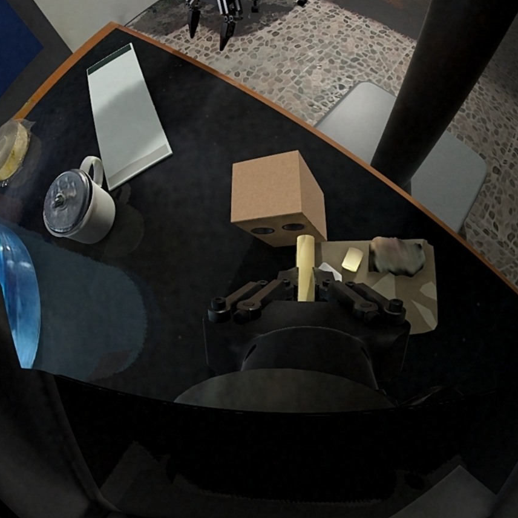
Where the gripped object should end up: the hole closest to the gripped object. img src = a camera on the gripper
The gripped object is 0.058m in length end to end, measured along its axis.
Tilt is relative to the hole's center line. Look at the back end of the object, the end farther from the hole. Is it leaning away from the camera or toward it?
Toward it
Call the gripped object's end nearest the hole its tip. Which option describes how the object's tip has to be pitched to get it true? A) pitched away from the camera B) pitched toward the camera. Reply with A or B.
B
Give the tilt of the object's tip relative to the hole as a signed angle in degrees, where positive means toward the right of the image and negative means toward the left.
+3°
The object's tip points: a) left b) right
b
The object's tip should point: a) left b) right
a
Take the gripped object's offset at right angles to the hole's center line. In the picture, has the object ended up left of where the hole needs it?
No
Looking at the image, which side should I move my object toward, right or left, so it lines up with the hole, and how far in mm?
Left, 8.9 mm
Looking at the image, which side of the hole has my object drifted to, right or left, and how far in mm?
Right, 8.9 mm
